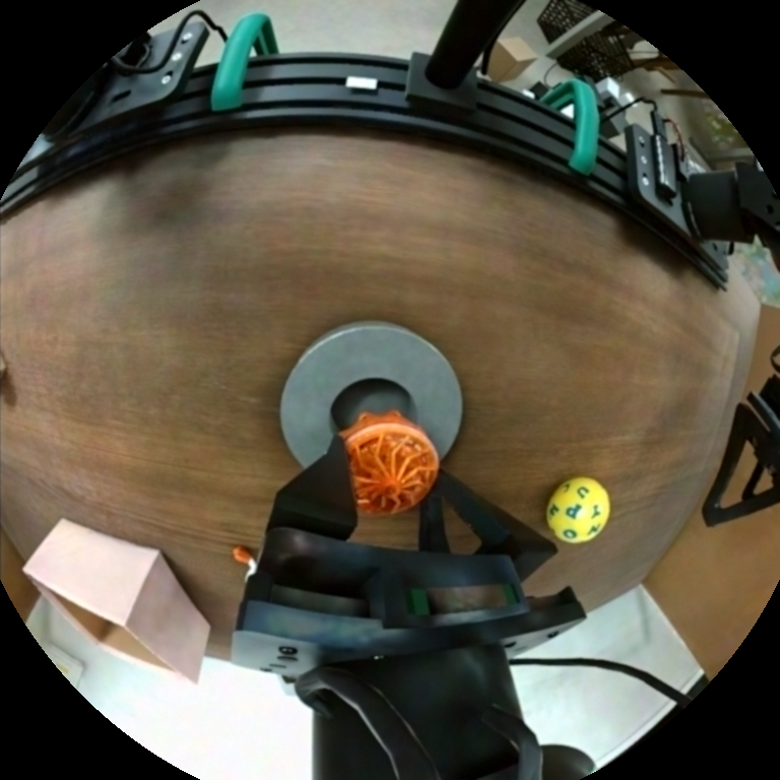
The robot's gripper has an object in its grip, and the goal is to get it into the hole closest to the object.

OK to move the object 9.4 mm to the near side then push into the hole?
Yes. It's already straight, so go ahead.
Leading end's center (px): (380, 450)
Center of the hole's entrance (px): (373, 420)
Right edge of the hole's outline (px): (417, 410)
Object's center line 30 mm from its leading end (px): (388, 483)
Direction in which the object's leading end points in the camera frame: [-0.15, -0.32, 0.94]
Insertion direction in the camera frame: [-0.15, -0.34, 0.93]
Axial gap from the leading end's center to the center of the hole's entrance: 19.3 mm
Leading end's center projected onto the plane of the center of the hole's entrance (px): (376, 434)
